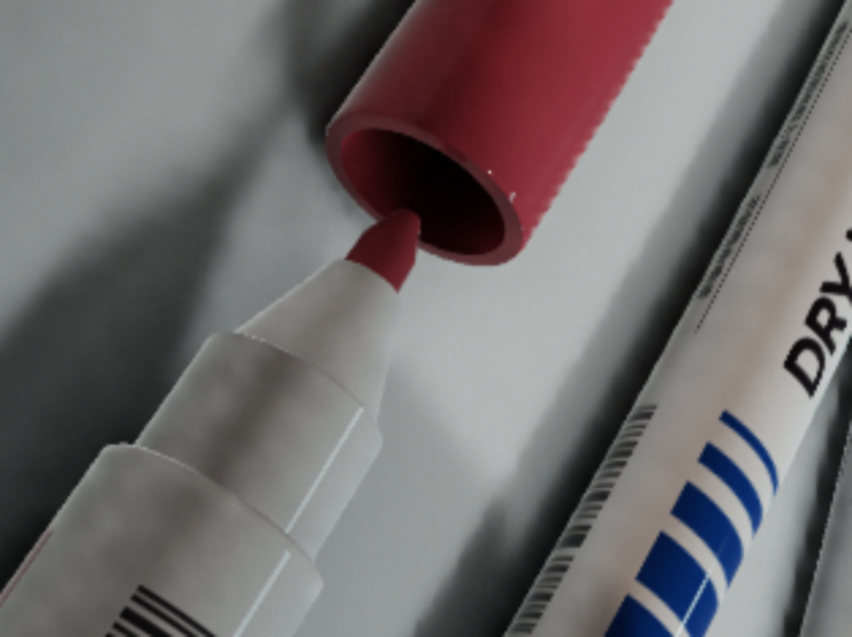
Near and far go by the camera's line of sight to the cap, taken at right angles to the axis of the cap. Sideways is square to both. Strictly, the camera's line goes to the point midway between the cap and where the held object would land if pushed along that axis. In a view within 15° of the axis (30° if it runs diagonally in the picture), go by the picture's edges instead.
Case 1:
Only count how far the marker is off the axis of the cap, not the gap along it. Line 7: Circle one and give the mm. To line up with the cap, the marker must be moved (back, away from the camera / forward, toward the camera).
Back, away from the camera, 2.5 mm

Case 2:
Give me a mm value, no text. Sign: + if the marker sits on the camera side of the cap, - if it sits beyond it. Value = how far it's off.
2.5
